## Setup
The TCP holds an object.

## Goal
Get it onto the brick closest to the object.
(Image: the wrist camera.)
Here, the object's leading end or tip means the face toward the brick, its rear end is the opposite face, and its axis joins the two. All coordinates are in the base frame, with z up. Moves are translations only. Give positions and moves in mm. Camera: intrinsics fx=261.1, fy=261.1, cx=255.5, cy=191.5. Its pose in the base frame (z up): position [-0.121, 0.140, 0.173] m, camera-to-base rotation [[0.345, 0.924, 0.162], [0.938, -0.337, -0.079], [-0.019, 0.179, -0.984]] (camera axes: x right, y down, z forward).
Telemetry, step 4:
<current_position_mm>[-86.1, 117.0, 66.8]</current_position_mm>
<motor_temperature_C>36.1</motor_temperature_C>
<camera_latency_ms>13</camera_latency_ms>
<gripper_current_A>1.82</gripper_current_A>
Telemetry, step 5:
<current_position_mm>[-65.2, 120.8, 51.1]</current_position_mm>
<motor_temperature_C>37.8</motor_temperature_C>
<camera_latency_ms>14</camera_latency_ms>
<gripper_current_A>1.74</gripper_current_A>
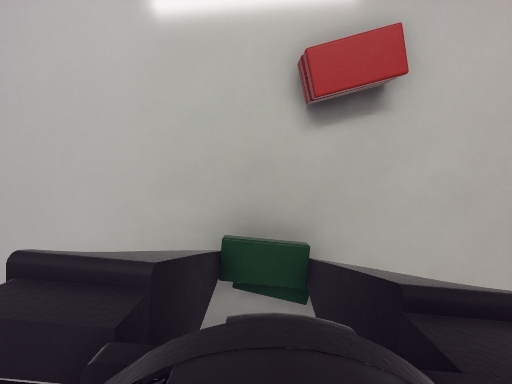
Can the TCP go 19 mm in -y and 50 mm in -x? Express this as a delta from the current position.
[-50.0, -19.0, 0.0]
